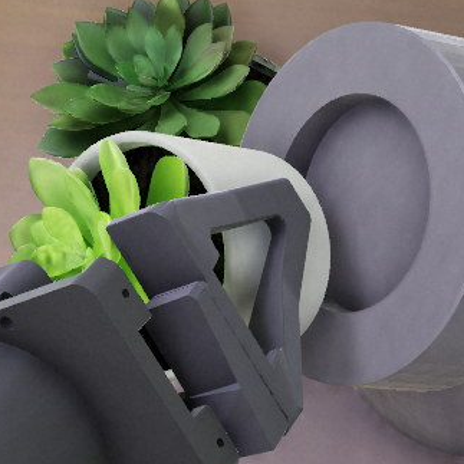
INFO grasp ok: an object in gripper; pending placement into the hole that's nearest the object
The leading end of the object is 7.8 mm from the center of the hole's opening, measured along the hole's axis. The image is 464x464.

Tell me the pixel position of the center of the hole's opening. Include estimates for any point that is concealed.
(350, 202)

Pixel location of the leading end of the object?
(252, 253)

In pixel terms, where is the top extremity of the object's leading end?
(258, 151)

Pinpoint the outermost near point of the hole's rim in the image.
(429, 211)

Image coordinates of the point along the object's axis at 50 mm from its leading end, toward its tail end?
(135, 259)

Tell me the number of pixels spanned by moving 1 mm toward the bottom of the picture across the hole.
3.6

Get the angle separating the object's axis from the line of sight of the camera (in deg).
39.6 degrees

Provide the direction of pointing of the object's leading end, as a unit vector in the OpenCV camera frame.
[0.62, -0.02, 0.78]

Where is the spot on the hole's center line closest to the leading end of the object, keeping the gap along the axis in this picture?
(330, 200)

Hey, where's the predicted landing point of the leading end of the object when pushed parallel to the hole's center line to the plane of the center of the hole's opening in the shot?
(272, 255)

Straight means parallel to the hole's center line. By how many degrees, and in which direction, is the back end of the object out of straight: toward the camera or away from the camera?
8.5°, toward the camera

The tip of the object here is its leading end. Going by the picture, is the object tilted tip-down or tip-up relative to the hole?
tip-up

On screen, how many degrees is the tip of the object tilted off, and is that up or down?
5.8°, up

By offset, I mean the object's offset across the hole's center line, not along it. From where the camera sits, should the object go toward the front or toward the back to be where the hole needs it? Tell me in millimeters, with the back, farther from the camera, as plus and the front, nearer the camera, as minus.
-29.3 mm

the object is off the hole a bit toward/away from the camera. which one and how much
away, 29.3 mm
